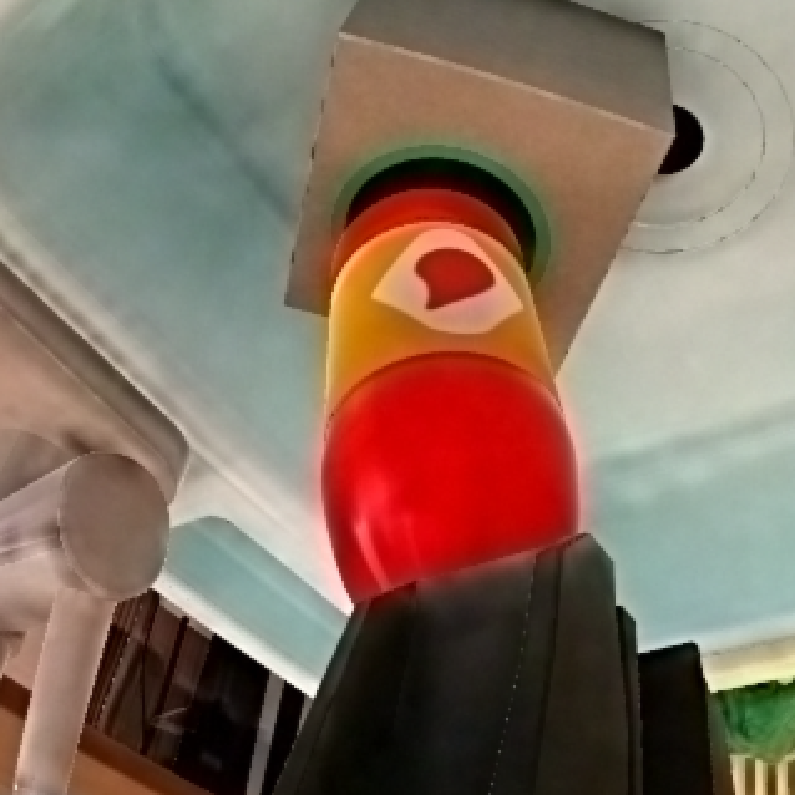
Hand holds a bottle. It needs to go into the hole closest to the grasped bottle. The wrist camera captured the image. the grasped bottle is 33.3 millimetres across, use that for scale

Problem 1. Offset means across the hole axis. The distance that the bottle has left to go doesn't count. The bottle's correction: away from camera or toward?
Toward the camera.
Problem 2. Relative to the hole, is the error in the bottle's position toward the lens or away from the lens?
Away from the lens
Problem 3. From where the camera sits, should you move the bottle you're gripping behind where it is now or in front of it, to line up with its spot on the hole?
In front
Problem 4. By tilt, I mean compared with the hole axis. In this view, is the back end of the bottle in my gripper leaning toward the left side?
No
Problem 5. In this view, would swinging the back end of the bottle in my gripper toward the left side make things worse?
No
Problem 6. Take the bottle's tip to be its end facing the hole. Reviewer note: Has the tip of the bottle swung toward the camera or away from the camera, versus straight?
The tip has swung 10° away from the camera.
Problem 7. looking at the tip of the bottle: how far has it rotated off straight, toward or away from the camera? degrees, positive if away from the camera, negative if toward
+10°
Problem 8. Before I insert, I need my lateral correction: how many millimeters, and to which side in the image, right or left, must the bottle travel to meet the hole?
0.8 mm, right
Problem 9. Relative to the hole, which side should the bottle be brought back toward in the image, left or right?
Right
